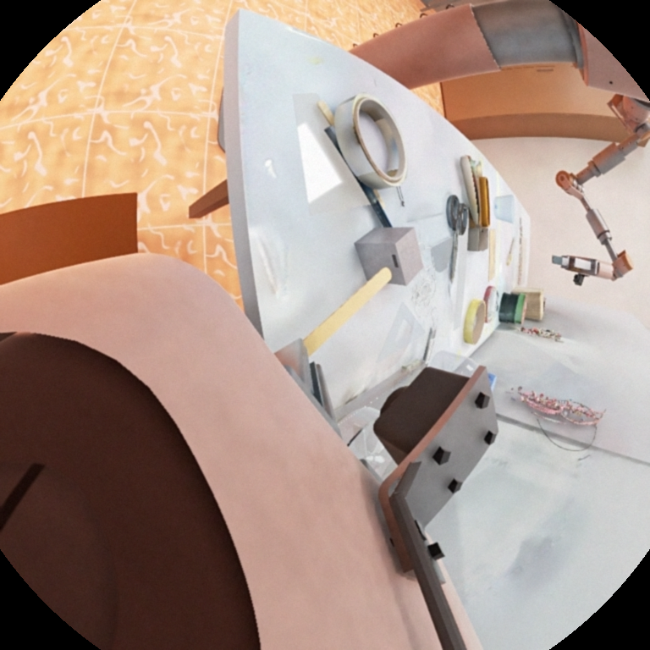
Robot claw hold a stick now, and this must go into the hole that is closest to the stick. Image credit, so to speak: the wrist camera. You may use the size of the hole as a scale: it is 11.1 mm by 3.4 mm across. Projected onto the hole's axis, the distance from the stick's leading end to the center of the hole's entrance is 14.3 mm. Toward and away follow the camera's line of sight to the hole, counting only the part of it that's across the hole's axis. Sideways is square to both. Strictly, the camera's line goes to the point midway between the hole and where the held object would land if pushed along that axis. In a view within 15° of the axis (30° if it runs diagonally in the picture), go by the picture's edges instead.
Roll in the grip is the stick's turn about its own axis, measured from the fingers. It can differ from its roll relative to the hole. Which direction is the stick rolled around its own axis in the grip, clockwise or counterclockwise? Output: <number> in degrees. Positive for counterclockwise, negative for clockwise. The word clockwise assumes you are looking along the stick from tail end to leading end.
-1
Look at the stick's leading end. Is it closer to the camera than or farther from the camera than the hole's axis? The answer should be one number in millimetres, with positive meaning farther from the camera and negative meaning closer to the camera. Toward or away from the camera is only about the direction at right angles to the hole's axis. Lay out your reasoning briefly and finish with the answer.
Leading end at (389, 271), hole at (395, 261)
Gap along the axis ≈ 14.3 mm
Pushed straight in, it lands at (399, 261)
Its miss has a component of 2.3 px closer to the camera
Scale that way ≈ 0.94 px/mm
Offset = 2.3 / 0.94 = 2.4 mm
Final answer: -2.4
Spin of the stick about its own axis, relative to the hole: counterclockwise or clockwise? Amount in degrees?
counterclockwise, 14 degrees
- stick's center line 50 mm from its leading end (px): (344, 312)
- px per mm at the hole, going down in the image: 1.3
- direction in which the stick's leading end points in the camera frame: [0.67, -0.61, 0.42]
